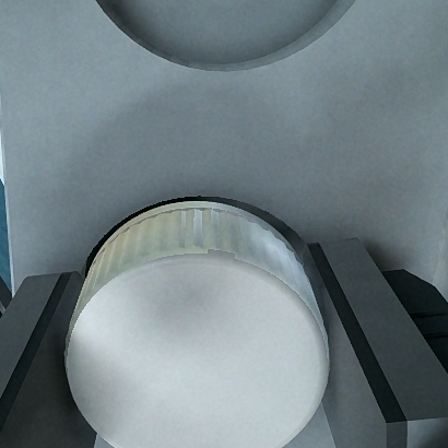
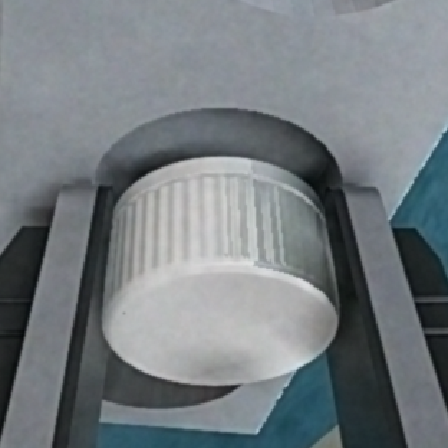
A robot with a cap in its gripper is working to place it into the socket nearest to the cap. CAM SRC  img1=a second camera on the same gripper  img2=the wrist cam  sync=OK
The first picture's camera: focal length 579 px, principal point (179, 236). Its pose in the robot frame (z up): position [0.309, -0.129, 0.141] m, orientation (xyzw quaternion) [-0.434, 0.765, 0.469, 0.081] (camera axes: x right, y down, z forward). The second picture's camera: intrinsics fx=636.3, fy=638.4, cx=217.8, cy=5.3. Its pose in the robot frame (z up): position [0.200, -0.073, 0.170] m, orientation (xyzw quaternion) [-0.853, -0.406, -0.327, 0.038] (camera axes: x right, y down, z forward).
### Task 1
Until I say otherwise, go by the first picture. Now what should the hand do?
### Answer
Move the cap 3.3 mm away from the camera. Then push it straight in.

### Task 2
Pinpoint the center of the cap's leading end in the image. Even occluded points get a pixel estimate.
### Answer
(196, 307)

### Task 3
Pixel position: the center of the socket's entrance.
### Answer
(200, 317)

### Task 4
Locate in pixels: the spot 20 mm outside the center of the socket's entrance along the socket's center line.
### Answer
(203, 402)

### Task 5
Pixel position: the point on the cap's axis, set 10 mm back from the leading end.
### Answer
(196, 345)

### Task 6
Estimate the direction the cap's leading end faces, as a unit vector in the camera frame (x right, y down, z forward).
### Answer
[0.03, -0.37, 0.93]

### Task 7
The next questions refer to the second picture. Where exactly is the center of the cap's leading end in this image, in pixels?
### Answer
(218, 226)

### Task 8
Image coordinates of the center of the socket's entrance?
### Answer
(217, 197)

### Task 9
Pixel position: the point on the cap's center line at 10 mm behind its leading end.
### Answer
(220, 288)

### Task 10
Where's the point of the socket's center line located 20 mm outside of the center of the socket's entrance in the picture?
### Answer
(219, 327)

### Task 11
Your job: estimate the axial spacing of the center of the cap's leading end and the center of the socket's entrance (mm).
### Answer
2.8

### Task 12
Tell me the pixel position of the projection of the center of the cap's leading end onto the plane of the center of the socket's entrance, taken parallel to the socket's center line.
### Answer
(218, 211)

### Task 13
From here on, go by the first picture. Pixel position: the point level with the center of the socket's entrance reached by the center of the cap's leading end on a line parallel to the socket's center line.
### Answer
(196, 298)
